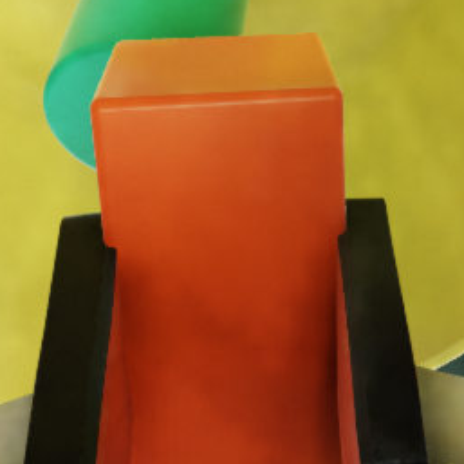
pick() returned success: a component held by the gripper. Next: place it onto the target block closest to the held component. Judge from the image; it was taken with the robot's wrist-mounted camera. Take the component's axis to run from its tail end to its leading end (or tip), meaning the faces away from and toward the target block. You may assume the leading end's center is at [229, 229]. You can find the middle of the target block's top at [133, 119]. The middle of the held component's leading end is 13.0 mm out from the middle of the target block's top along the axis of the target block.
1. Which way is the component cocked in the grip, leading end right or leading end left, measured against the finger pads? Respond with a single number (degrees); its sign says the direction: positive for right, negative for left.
0

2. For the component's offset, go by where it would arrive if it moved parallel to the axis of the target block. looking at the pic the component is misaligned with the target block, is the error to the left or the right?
to the right

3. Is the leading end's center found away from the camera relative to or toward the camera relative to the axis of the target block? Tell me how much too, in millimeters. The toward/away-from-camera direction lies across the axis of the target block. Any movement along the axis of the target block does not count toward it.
5 mm away

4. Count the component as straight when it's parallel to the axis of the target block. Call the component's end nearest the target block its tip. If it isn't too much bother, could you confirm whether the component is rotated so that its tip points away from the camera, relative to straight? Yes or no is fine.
Yes

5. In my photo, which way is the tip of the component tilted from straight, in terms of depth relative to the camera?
Away from the camera

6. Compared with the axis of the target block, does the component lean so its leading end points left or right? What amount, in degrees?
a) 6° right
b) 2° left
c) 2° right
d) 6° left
b

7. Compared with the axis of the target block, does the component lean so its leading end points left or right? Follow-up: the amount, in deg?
2° left

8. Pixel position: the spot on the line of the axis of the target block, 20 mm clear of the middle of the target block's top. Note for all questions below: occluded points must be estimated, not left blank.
[104, 213]

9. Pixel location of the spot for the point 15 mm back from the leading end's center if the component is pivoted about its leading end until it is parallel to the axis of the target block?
[216, 309]

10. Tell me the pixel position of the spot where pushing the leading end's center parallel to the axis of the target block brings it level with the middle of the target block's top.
[240, 169]
